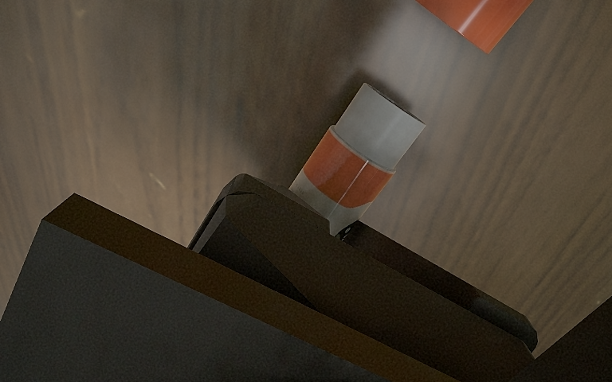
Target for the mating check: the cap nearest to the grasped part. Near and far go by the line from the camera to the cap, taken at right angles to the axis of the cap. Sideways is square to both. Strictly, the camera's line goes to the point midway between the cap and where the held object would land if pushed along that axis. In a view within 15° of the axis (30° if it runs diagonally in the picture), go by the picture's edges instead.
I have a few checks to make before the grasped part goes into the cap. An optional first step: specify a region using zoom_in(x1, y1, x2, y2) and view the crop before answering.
zoom_in(230, 0, 560, 330)
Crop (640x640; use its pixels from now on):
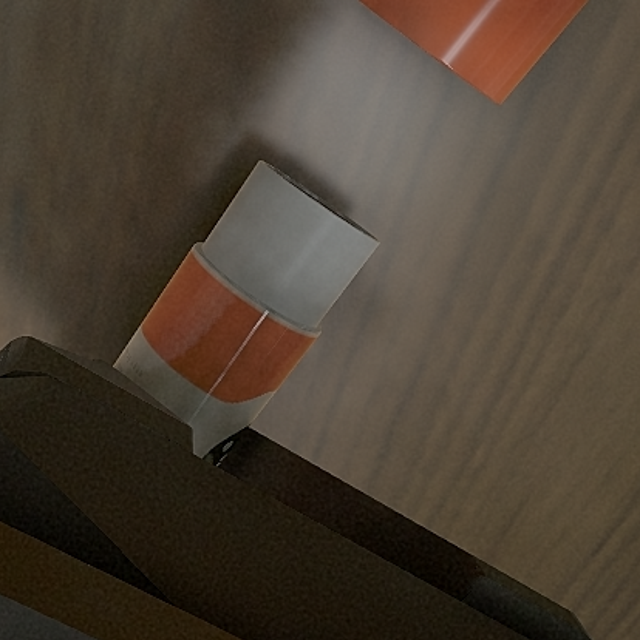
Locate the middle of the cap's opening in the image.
x=425, y=49
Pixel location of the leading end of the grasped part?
x=320, y=200
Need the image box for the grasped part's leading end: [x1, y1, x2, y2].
[260, 159, 380, 242]
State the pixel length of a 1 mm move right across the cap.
6.8
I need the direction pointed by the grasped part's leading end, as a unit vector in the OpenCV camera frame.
[0.53, -0.78, -0.33]
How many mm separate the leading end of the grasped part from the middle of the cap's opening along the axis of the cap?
26.8 mm
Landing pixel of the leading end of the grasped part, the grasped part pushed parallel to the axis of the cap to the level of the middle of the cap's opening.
x=434, y=55
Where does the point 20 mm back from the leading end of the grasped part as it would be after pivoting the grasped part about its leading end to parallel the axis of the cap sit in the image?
x=249, y=290
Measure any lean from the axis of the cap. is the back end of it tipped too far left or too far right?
right
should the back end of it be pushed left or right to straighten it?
left
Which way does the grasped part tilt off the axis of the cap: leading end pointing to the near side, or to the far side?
Far side
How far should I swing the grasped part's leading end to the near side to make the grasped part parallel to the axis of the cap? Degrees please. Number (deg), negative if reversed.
10
